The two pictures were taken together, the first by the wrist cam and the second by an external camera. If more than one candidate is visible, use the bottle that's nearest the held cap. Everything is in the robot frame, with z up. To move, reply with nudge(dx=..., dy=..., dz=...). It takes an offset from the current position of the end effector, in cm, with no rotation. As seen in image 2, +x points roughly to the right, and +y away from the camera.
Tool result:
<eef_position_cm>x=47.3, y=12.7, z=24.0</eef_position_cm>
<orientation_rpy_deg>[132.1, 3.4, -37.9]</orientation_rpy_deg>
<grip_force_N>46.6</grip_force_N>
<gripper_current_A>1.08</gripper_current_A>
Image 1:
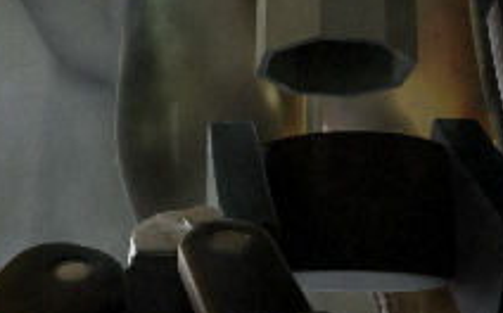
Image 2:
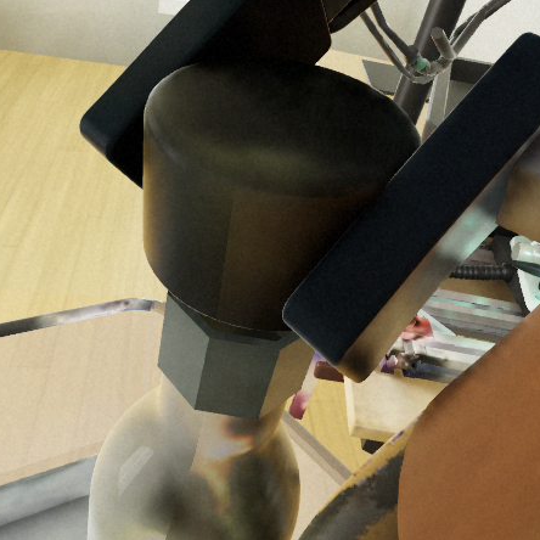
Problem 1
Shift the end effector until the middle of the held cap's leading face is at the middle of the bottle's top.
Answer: nudge(dx=0.0, dy=0.5, dz=-1.2)
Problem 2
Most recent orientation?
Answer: [132.1, 3.4, -37.9]
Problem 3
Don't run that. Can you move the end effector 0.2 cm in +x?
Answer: nudge(dx=0.2, dy=0.0, dz=0.0)
